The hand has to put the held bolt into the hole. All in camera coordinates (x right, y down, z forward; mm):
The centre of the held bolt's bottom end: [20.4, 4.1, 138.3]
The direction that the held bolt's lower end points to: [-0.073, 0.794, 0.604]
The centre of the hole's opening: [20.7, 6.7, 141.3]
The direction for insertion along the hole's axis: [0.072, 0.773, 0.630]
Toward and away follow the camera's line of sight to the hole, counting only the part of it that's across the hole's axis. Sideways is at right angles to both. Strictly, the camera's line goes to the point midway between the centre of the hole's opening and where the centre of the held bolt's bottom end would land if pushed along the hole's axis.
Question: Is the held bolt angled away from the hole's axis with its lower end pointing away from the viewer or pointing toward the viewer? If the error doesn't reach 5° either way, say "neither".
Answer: neither
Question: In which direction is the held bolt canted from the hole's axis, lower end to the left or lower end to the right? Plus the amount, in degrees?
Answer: left, 8.0°
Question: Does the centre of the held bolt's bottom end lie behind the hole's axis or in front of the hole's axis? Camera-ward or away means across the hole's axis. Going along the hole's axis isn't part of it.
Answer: in front
